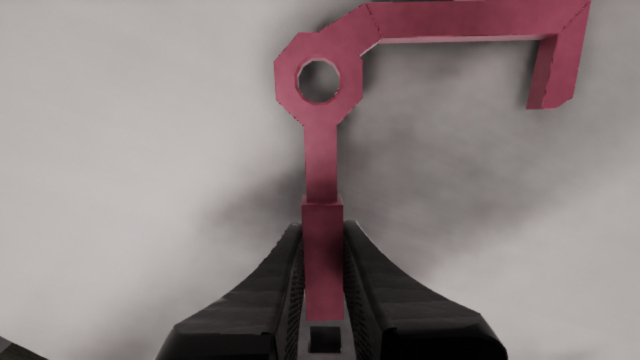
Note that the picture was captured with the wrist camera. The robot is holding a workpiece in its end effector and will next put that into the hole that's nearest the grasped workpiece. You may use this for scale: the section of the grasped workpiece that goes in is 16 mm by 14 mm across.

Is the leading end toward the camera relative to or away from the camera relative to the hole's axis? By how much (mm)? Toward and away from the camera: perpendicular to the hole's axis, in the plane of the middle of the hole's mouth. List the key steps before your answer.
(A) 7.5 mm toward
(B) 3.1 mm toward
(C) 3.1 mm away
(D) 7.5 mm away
Leading end at (324, 309), hole at (324, 339)
Gap along the axis ≈ 29.7 mm
Pushed straight in, it lands at (325, 353)
Its miss has a component of 14.2 px toward the camera
Scale that way ≈ 1.89 px/mm
Offset = 14.2 / 1.89 = 7.5 mm
Answer: A
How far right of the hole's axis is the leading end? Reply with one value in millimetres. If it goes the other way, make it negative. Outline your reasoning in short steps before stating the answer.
Leading end at (324, 309), hole at (324, 339)
Gap along the axis ≈ 29.7 mm
Pushed straight in, it lands at (325, 353)
Its miss has a component of 0.6 px right
Scale that way ≈ 1.98 px/mm
Offset = 0.6 / 1.98 = 0.3 mm
Answer: 0.3
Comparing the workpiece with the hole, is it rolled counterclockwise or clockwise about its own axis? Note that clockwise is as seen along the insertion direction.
counterclockwise
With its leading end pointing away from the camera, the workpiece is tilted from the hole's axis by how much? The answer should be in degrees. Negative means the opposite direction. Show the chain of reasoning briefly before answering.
If it were straight, the workpiece would be seen about 41° from end-on
It's seen about 51° from end-on
Its rear end leans 51 - 41 = 10° away from the camera, so its leading end points toward the camera
Answer: -10
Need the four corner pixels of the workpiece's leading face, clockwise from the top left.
(307, 299), (340, 298), (343, 320), (306, 321)
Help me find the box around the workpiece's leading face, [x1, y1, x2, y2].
[306, 298, 343, 321]
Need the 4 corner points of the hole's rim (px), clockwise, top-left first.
(309, 326), (340, 326), (341, 353), (307, 352)
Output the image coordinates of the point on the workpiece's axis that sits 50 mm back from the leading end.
(321, 203)
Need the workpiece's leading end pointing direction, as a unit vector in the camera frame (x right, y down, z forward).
[0.03, 0.97, 0.24]
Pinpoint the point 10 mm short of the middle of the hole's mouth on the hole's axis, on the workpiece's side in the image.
(324, 325)
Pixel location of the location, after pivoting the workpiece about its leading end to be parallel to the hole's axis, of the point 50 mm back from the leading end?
(321, 213)
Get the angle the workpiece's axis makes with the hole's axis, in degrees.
10 deg
